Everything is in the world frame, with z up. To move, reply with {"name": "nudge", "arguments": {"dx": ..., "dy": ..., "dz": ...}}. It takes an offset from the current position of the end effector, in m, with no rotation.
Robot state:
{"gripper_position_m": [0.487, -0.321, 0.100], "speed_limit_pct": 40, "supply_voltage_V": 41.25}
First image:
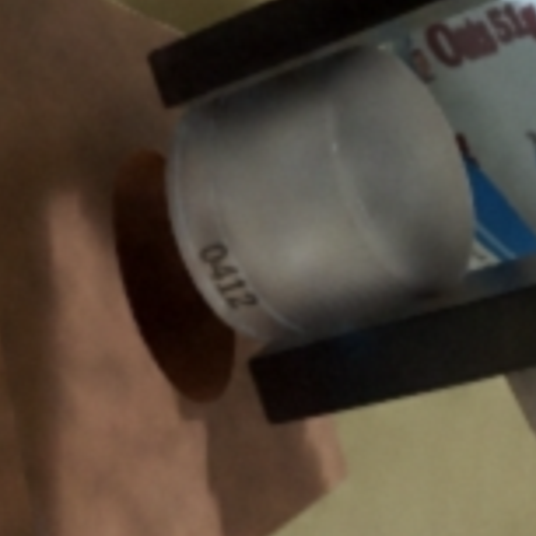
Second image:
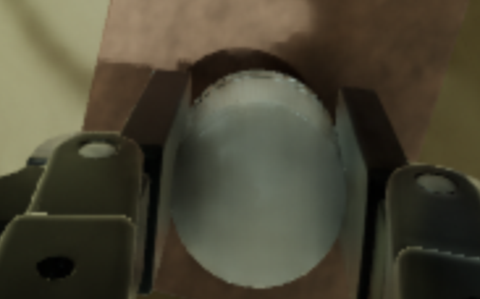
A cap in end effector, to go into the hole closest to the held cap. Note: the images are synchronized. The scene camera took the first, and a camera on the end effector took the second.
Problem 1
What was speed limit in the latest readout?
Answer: 40%
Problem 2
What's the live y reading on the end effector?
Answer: -0.321 m
